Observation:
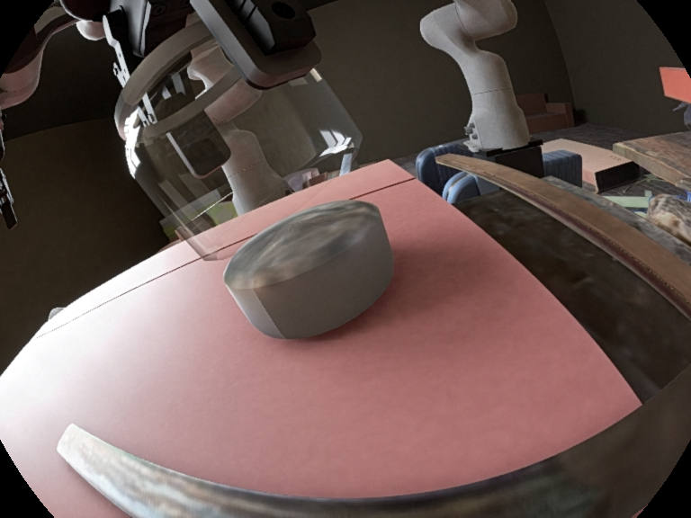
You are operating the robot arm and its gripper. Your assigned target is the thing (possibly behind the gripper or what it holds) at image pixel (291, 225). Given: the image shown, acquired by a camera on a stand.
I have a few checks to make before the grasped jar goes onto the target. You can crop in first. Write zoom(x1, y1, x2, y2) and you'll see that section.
zoom(90, 0, 470, 380)
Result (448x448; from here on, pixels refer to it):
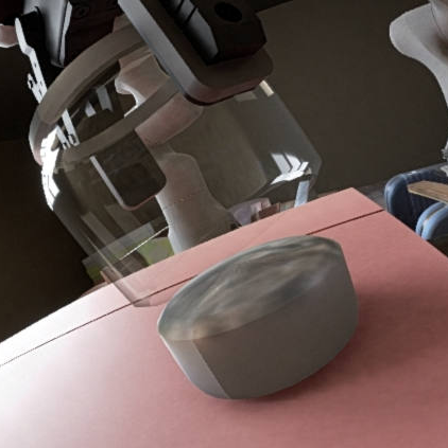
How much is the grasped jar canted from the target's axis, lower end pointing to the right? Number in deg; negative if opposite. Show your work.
Lower end at (227, 233)
50 mm back along its center line: (137, 115)
If it were straight, that would be at (170, 96)
The difference has a component of 38.0 px to the left
At about 3.19 px/mm, that's 38.0 / 3.19 = 11.9 mm
Its rear end leans asin(11.9 / 50) = 14° that way, so its lower end points to the right
Answer: 14
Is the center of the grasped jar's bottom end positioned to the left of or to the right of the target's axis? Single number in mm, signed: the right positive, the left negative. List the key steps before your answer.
Lower end at (227, 233), target at (238, 265)
Gap along the axis ≈ 11.9 mm
Pushed straight on, it lands at (242, 264)
Its miss has a component of 3.8 px to the right
Scale that way ≈ 2.94 px/mm
Offset = 3.8 / 2.94 = 1.3 mm
Answer: 1.3
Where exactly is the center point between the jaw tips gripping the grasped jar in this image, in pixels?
(179, 163)
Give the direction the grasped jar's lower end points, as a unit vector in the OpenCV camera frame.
[0.54, 0.71, 0.45]
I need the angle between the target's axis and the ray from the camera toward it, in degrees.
76
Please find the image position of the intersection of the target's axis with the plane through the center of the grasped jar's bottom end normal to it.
(224, 234)
